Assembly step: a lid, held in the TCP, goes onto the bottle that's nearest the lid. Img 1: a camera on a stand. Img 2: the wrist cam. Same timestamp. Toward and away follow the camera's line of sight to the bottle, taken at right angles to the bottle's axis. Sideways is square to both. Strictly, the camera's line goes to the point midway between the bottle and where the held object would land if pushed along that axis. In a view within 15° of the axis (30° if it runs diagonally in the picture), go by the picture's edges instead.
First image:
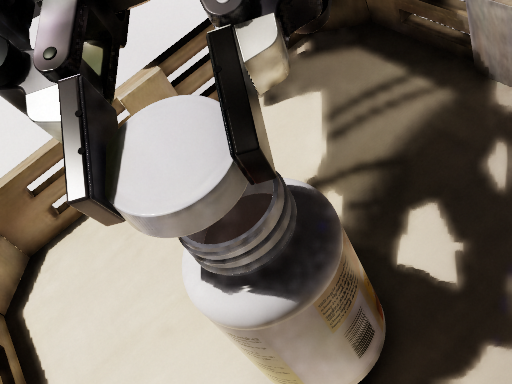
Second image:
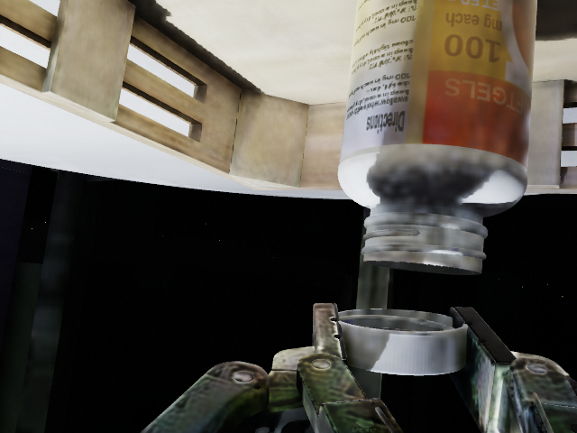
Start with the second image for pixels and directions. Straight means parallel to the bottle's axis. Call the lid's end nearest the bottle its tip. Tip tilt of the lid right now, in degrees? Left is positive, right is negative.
+4°
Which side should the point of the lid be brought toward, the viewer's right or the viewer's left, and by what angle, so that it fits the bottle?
The viewer's right, 4°
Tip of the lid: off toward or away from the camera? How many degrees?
Toward, 8°
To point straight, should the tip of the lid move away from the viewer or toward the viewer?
away
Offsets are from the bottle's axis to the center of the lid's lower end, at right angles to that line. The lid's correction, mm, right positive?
5.4 mm
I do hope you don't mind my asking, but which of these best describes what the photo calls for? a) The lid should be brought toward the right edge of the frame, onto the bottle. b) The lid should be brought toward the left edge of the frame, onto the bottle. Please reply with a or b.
a
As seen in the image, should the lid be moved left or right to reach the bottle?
Right
